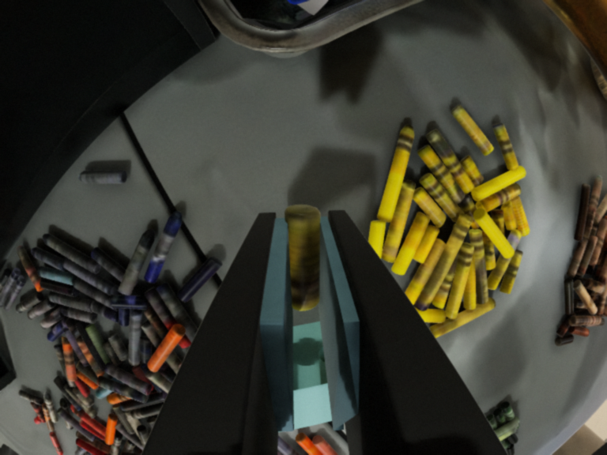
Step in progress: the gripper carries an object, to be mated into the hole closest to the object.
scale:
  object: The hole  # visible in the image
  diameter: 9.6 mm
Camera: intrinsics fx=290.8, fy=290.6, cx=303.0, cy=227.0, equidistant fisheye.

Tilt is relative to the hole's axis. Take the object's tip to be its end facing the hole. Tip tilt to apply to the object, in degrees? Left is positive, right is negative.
-1.9°

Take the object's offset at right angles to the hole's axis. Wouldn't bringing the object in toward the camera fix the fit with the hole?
No

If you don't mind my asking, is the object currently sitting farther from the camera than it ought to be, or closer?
closer

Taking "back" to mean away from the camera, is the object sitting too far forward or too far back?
too far forward

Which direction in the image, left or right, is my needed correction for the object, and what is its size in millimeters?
Right, 8 mm

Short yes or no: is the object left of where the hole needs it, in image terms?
Yes
